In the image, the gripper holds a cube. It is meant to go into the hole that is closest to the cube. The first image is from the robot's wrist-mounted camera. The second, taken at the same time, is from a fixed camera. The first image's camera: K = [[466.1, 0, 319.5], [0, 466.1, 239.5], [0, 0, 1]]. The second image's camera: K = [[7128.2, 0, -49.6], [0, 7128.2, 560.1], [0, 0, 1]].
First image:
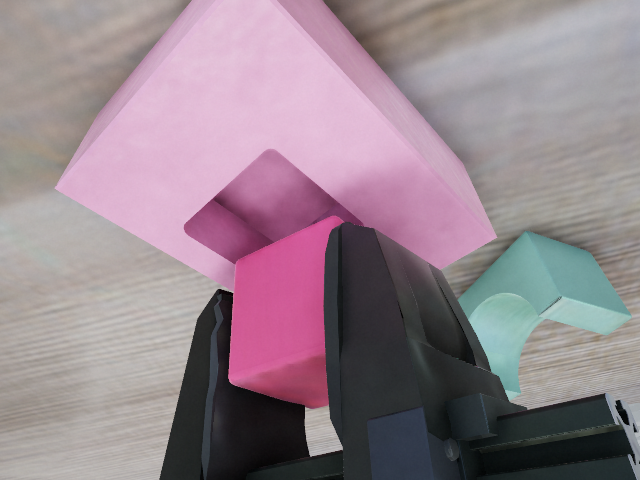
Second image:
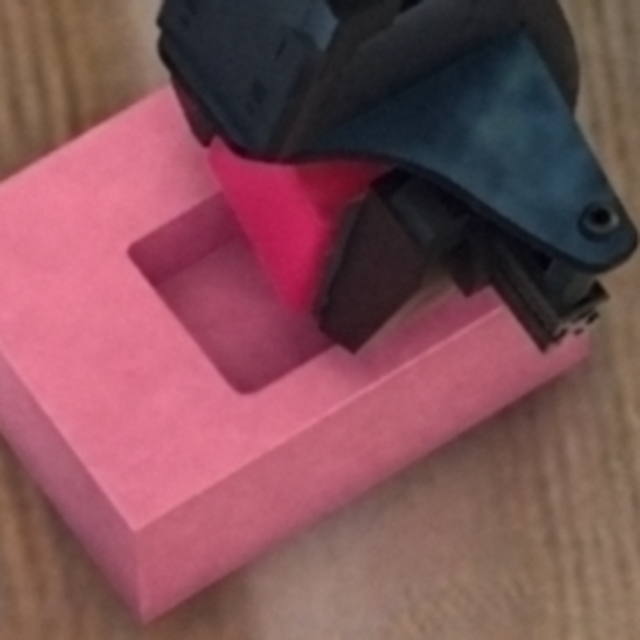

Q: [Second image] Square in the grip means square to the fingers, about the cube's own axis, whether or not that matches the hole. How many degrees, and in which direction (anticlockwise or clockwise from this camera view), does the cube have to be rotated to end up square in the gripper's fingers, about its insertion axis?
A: 9.7°, anticlockwise
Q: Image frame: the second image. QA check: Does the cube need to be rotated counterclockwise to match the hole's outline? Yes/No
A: Yes
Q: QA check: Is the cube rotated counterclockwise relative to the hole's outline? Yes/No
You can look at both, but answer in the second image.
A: No
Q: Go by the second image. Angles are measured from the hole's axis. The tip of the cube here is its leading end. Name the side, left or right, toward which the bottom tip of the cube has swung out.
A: left
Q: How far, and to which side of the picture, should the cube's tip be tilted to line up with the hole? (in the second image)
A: 11.9° to the right
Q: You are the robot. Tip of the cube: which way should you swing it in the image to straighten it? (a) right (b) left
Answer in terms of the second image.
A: a
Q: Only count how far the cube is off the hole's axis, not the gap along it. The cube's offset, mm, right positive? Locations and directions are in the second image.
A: 9.7 mm
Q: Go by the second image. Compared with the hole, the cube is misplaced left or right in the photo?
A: Right
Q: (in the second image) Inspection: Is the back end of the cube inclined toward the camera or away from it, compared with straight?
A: The back end is inclined 2.0° toward the camera.
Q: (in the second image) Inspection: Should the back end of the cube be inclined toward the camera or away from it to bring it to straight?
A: The back end should be inclined 2.0° away from the camera.
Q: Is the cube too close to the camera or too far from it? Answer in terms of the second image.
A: Too far
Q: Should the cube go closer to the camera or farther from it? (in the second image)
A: Closer
